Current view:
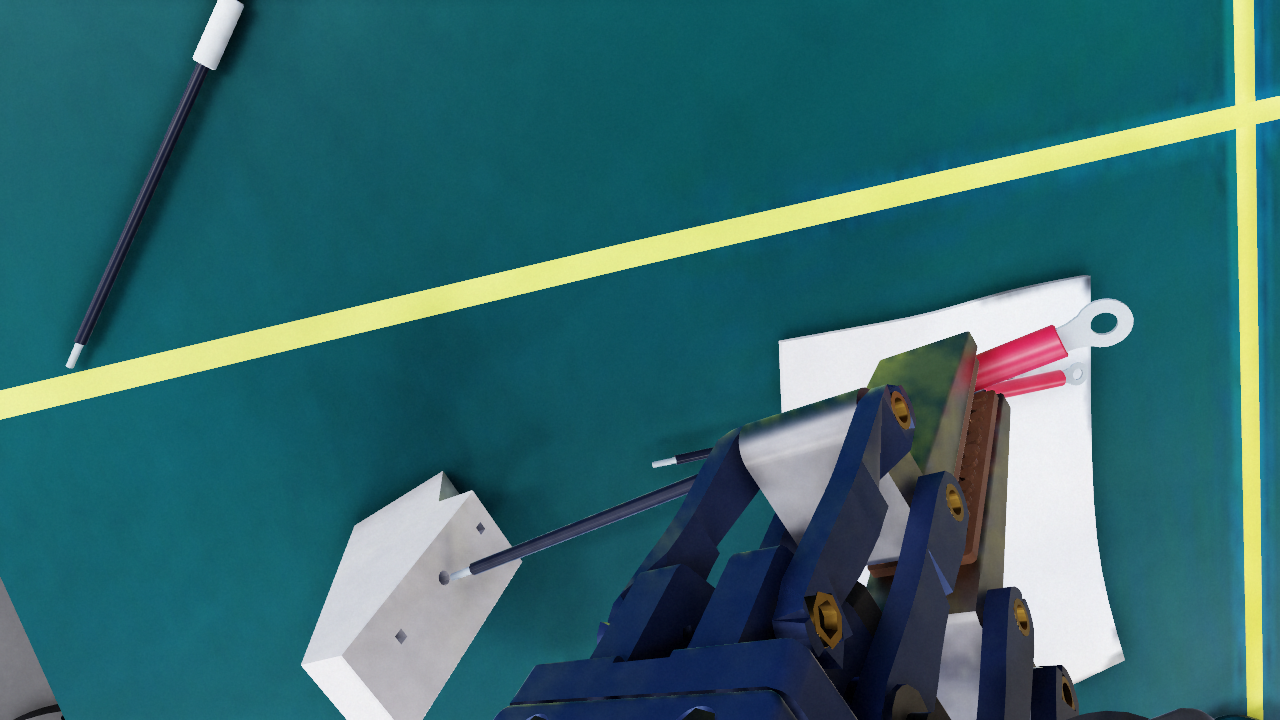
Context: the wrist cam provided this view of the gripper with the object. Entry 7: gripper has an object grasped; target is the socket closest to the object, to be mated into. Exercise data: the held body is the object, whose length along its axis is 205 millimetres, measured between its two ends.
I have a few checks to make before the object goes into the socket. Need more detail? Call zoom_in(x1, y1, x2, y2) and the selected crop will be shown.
zoom_in(420, 520, 520, 620)
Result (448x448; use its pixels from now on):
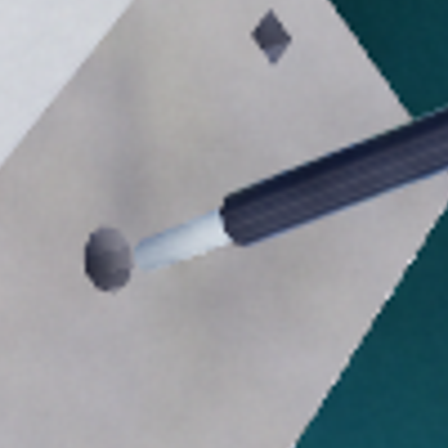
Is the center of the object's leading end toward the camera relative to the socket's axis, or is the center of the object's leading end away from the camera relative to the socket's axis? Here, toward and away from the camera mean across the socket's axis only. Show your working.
Leading end at (146, 255), socket at (108, 259)
Gap along the axis ≈ 2.1 mm
Pushed straight in, it lands at (125, 261)
Its miss has a component of 16.7 px away from the camera
Scale that way ≈ 10.2 px/mm
Offset = 16.7 / 10.2 = 1.6 mm
Answer: away
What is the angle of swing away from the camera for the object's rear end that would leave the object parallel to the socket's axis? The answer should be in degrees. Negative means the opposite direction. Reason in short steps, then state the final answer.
If it were straight, the object would be seen about 45° from end-on
It's seen about 45° from end-on
Its rear end leans 45 - 45 = 0°
Answer: 0
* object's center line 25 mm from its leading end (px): (391, 160)
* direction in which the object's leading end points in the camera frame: [-0.80, 0.39, 0.46]
